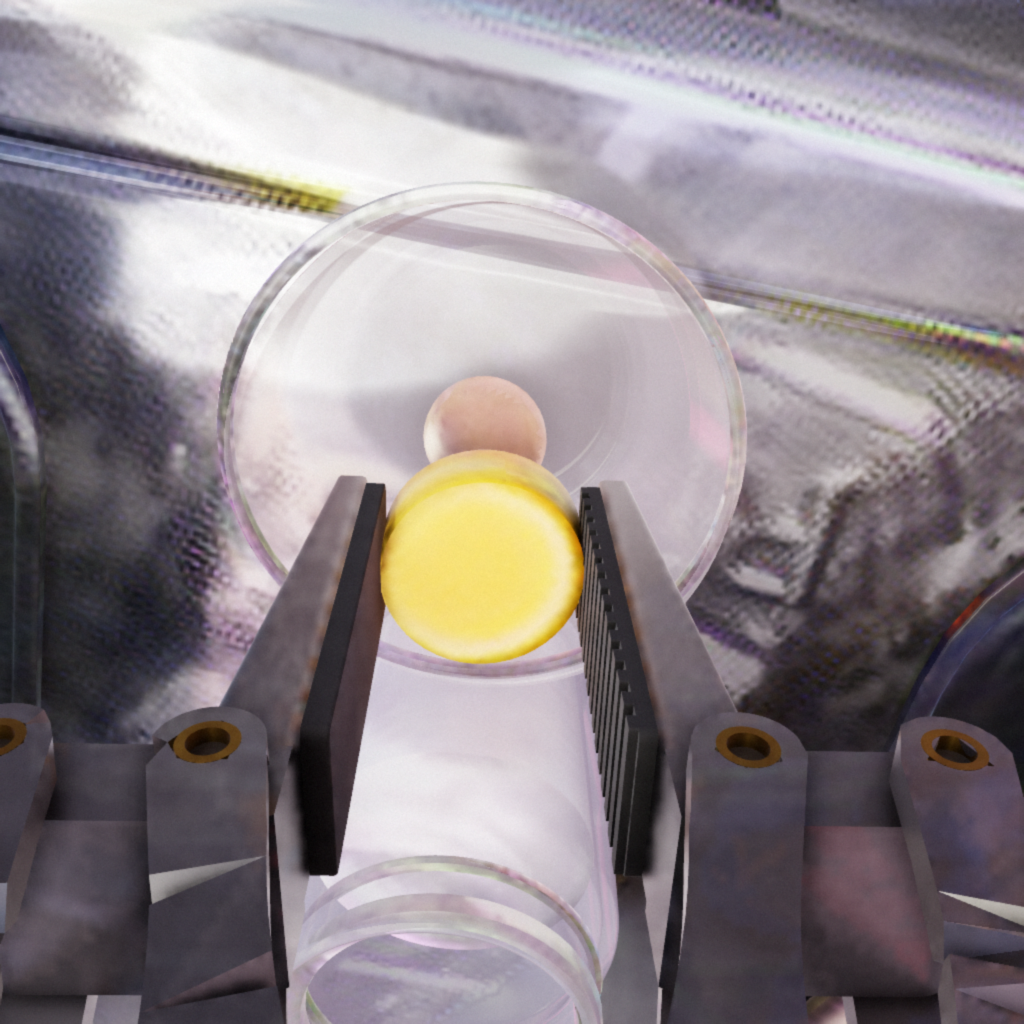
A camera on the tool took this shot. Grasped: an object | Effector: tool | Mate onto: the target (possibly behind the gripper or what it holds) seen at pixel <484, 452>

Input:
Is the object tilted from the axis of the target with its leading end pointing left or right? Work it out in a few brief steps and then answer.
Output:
Leading end at (482, 537)
10 mm back along its center line: (481, 563)
If it were straight, that would be at (478, 566)
The difference has a component of 1.9 px right
At about 6.43 px/mm, that's 1.9 / 6.43 = 0.3 mm
Its back end leans asin(0.3 / 10) = 2° that way, so its leading end points left
Final answer: left
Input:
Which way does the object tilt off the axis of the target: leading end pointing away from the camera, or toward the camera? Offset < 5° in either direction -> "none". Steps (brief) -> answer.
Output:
Leading end at (482, 537)
10 mm back along its center line: (481, 563)
If it were straight, that would be at (478, 566)
The difference has a component of 3.1 px toward the camera
At about 5.67 px/mm, that's 3.1 / 5.67 = 0.5 mm
Its back end leans asin(0.5 / 10) = 3° that way, so its leading end points away from the camera
Final answer: none
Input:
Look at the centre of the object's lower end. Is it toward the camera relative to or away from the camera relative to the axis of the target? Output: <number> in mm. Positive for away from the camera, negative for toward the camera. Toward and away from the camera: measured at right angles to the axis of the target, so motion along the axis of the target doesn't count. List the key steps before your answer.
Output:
Leading end at (482, 537), target at (484, 452)
Gap along the axis ≈ 31.7 mm
Pushed straight on, it lands at (492, 464)
Its miss has a component of 10.3 px away from the camera
Scale that way ≈ 4.81 px/mm
Offset = 10.3 / 4.81 = 2.1 mm
Final answer: 2.1
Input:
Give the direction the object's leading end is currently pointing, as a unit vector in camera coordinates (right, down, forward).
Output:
[0.00, -0.38, 0.93]
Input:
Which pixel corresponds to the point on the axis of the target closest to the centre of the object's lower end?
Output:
(472, 524)
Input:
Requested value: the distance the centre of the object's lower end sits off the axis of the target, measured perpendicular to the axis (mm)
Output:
2.9
